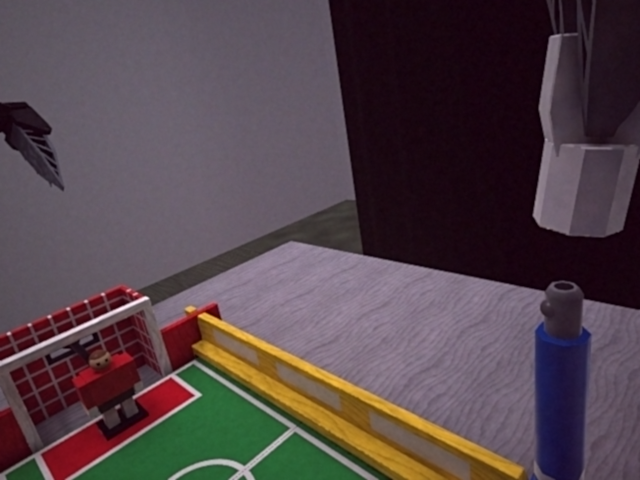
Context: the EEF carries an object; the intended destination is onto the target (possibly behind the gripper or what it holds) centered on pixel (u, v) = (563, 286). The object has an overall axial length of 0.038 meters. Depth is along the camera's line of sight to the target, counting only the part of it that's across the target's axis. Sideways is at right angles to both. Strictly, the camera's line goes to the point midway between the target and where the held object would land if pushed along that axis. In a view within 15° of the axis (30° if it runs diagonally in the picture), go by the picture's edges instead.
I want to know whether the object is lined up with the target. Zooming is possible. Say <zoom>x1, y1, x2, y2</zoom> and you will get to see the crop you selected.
<zoom>340, 90, 640, 390</zoom>
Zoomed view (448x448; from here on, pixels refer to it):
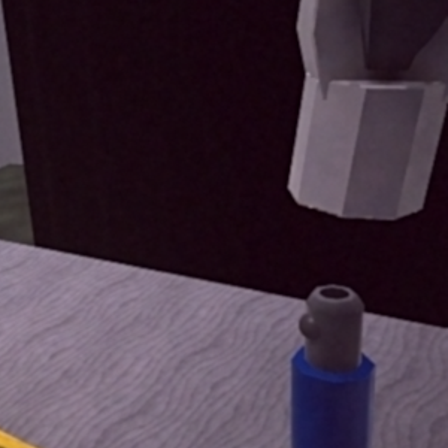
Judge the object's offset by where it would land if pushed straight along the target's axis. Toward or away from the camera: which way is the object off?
Toward the camera
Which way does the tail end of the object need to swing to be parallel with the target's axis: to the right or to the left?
Left
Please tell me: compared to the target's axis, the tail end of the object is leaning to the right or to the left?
Right
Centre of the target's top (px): [334, 293]
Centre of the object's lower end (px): [351, 199]
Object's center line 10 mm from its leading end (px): [364, 132]
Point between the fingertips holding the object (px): [373, 64]
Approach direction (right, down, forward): [0.16, 0.93, 0.33]
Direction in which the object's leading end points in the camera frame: [0.03, 0.93, 0.37]
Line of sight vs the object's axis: 72 deg
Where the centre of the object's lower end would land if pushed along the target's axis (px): [347, 314]
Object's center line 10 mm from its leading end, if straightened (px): [353, 133]
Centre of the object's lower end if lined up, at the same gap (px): [337, 184]
